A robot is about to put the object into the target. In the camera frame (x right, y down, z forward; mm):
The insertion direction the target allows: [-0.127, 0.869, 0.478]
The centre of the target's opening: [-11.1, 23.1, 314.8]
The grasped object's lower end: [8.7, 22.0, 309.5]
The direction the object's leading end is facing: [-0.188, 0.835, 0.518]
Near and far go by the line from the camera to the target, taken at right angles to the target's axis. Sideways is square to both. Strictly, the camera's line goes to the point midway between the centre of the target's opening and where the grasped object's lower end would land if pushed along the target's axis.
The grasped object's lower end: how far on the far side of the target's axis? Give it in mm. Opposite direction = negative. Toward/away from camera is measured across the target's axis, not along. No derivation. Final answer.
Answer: -2.5

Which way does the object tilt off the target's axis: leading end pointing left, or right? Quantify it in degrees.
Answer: 4 degrees left

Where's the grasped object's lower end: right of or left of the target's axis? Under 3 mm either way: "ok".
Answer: right

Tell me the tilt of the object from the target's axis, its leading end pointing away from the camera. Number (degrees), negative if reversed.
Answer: 3
